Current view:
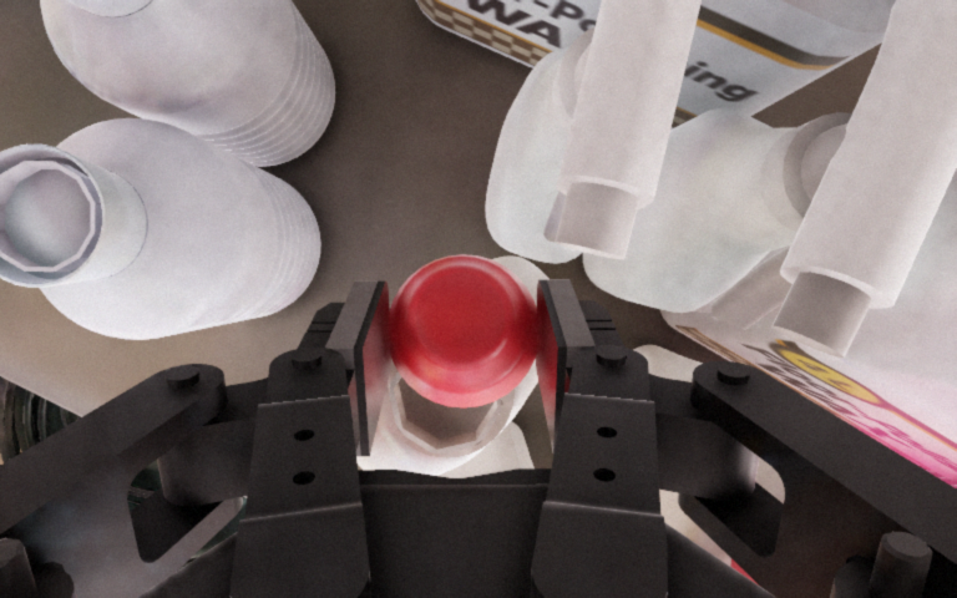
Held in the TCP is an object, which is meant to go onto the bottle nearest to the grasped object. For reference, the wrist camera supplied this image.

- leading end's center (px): [463, 330]
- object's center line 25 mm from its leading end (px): [460, 318]
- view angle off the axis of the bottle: 10°

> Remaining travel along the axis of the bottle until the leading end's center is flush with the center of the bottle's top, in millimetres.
Unclear when looking along the axis: probably 0 to 15 mm. A look from the side would settle it.
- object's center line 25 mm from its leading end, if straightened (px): [462, 340]
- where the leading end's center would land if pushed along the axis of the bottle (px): [463, 327]

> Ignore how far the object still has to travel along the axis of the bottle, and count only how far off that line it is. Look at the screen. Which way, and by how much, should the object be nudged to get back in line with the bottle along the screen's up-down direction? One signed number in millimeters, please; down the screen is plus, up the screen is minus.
+17 mm

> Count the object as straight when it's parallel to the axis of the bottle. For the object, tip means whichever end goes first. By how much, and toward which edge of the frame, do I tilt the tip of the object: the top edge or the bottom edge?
10° toward the top edge

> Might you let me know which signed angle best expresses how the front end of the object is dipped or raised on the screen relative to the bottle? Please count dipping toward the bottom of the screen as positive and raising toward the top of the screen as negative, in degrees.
+10°
